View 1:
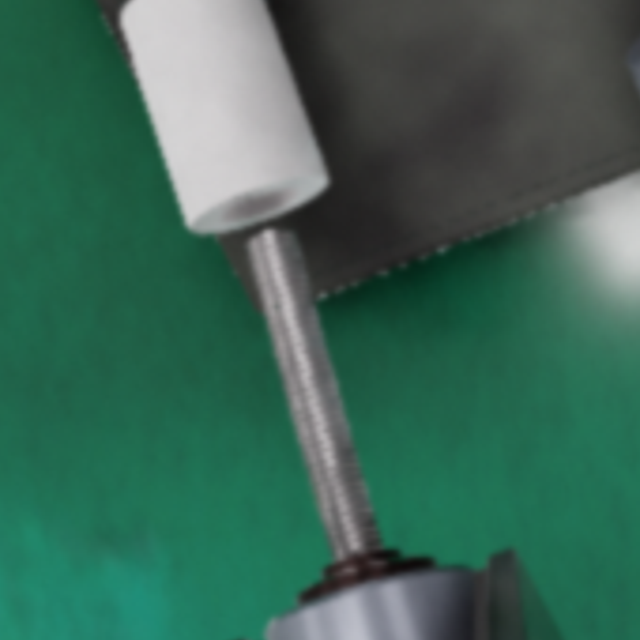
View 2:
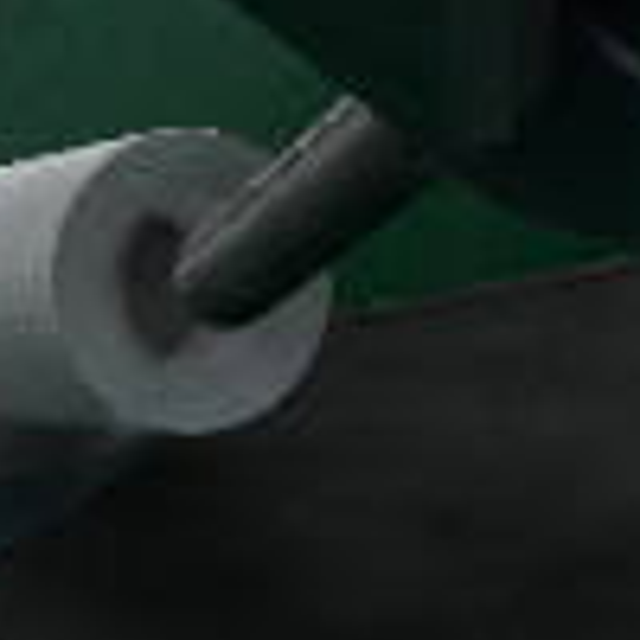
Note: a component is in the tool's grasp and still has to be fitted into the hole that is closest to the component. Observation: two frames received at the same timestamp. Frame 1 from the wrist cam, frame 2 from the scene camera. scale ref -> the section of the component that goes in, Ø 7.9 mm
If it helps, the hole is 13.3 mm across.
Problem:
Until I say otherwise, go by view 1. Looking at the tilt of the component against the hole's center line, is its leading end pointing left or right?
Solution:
Right

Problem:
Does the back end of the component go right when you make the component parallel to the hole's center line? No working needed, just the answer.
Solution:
Yes

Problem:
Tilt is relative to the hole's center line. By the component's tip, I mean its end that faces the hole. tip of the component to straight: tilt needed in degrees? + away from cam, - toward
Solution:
-14°

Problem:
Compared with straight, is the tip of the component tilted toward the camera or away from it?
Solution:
The tip is tilted 14° away from the camera.
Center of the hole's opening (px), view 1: (259, 205)
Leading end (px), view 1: (271, 241)
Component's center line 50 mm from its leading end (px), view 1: (355, 545)
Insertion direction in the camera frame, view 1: [-0.36, -0.92, 0.14]
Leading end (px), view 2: (225, 278)
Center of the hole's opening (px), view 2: (192, 281)
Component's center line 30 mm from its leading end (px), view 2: (387, 142)
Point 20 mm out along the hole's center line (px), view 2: (307, 270)
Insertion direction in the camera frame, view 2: [-0.24, -0.05, 0.97]
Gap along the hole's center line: 6.1 mm
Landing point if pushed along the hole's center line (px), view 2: (192, 281)
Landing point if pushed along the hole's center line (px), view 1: (259, 205)

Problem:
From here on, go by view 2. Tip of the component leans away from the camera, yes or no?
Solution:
Yes

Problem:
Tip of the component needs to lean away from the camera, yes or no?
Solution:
No
